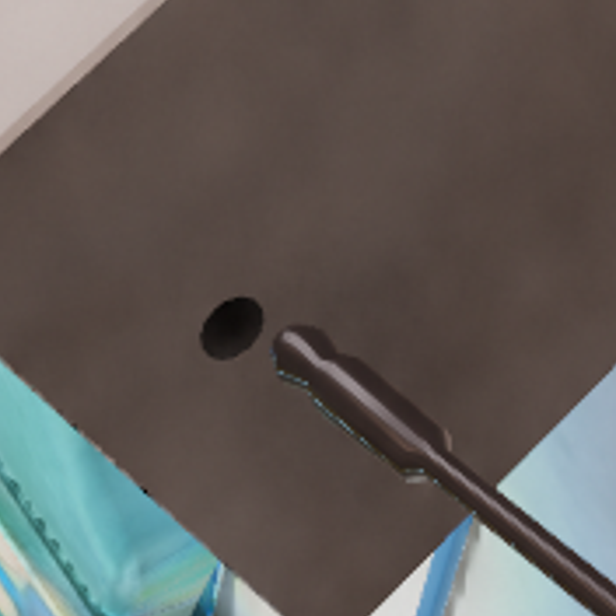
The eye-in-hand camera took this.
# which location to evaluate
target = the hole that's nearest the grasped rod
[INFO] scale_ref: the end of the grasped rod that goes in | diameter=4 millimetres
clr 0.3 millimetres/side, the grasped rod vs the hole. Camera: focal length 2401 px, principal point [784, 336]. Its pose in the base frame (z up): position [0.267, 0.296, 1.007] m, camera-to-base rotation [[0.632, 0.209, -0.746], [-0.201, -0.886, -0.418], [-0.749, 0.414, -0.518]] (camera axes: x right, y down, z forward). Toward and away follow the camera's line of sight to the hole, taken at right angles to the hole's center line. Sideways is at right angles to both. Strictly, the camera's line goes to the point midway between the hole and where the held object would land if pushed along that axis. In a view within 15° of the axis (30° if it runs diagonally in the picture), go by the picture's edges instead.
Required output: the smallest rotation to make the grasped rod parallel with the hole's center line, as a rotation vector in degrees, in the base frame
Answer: [-1, -2, 1]
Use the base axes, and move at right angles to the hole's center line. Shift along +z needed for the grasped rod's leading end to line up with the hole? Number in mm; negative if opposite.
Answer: -2.7
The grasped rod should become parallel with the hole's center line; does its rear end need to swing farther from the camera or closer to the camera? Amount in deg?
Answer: 2° closer
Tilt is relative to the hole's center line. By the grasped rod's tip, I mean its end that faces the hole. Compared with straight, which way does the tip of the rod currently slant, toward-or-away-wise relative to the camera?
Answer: Toward the camera
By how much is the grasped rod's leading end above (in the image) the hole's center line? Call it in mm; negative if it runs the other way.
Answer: 1.6
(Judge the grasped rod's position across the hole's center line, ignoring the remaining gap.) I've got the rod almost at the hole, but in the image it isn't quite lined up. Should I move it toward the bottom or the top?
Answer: bottom
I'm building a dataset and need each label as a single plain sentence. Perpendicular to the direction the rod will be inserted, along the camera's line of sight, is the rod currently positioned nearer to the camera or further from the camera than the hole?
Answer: It is positioned nearer to the camera.
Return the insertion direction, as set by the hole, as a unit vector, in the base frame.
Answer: [-0.95, 0.31, 0.00]
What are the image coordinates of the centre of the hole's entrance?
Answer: [232, 328]
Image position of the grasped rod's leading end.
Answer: [286, 342]
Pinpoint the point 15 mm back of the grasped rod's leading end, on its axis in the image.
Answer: [443, 469]
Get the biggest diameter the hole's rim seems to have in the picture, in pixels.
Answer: 72
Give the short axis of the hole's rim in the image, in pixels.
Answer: 52
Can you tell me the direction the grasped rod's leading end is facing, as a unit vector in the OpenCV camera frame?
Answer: [-0.69, -0.47, 0.55]
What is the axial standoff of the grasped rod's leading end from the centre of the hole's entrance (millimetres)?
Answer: 12.5
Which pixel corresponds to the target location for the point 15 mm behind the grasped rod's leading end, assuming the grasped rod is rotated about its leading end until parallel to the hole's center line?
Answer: [434, 471]
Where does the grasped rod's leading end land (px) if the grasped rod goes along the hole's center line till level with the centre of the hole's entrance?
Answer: [177, 246]
